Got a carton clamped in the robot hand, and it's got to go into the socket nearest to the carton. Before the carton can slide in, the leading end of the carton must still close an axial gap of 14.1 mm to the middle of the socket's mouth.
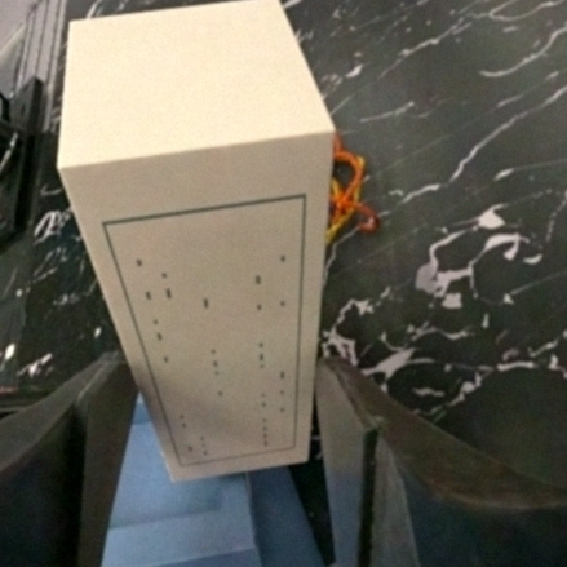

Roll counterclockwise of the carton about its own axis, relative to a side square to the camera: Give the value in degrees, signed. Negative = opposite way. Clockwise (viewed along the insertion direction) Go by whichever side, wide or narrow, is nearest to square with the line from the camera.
+1

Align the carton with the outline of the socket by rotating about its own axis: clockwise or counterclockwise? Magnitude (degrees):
0 deg

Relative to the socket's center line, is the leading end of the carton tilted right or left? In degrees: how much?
left, 1 deg

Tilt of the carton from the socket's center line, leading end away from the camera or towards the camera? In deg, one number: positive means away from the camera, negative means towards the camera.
+12

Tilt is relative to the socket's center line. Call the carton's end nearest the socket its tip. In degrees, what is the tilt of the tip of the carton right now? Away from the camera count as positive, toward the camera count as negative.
+12°
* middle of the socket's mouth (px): [150, 455]
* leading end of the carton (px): [230, 405]
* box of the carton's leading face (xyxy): [162, 338, 308, 483]
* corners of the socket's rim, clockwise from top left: [91, 411], [208, 390], [221, 508], [78, 535]
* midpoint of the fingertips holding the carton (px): [226, 348]
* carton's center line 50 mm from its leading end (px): [217, 314]
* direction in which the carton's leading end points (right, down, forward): [0.05, 0.62, 0.78]
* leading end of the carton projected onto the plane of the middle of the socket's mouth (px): [235, 430]
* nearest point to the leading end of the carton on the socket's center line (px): [140, 430]
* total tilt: 12 deg
